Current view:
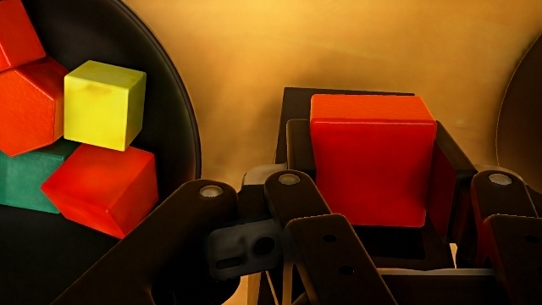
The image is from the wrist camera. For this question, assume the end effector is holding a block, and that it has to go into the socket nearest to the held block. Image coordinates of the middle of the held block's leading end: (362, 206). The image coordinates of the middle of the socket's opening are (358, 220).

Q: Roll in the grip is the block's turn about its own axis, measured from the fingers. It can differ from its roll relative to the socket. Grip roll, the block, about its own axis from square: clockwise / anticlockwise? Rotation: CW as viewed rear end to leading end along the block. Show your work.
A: Across its leading end, its midline runs from (308, 205) to (417, 208)
Square in the fingers, that would run from (308, 206) to (416, 206)
So it's rolled about 4° clockwise
Final answer: clockwise

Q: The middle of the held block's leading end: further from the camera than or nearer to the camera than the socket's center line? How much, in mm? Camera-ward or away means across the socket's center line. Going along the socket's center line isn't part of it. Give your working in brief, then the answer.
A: Leading end at (362, 206), socket at (358, 220)
Gap along the axis ≈ 6.8 mm
Pushed straight in, it lands at (360, 220)
Its miss has a component of 0.3 px nearer to the camera
Scale that way ≈ 2.13 px/mm
Offset = 0.3 / 2.13 = 0.1 mm
Final answer: 0.1 mm nearer

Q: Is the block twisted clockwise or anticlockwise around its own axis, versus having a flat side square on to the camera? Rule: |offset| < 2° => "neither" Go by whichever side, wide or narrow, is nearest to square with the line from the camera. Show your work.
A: Across its leading end, its midline runs from (308, 205) to (417, 208)
Square to the camera, that would run from (309, 202) to (418, 211)
So it's rolled about 6° anticlockwise
Final answer: anticlockwise

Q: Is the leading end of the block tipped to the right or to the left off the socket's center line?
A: right

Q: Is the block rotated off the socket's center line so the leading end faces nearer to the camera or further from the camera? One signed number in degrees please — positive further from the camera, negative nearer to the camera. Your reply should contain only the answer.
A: -16

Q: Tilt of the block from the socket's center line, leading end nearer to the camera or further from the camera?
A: nearer

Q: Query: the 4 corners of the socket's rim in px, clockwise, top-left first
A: (300, 185), (414, 192), (426, 260), (296, 250)

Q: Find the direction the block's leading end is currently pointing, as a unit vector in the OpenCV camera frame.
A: [0.01, 0.92, 0.40]

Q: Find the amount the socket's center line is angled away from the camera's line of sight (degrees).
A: 43

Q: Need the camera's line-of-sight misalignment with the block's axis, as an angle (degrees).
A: 61

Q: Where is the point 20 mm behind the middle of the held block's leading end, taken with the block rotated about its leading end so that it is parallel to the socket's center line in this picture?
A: (370, 161)

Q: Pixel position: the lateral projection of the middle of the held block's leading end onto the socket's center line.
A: (360, 206)
